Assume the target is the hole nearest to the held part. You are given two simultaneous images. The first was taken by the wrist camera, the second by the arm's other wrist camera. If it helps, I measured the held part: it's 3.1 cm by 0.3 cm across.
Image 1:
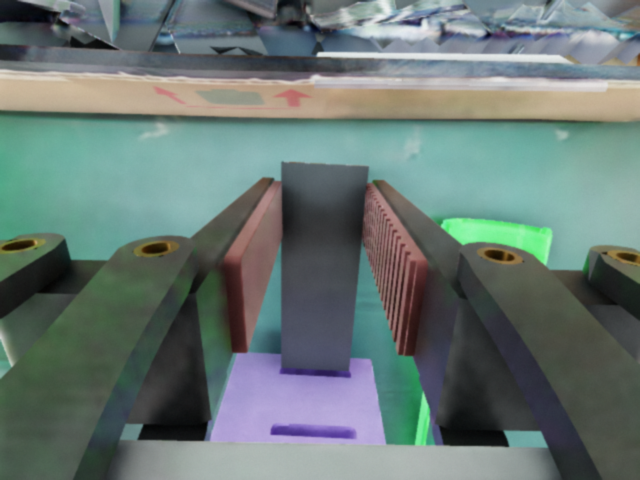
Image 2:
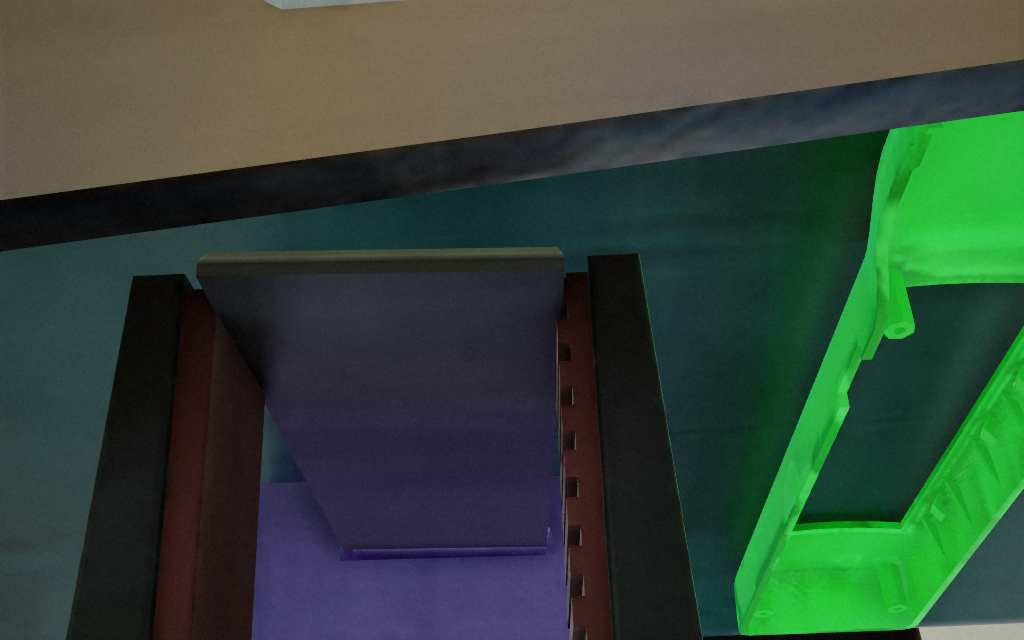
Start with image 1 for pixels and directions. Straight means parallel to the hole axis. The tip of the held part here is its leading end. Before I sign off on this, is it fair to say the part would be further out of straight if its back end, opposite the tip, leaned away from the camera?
Yes
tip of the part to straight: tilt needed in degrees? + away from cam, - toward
+2°
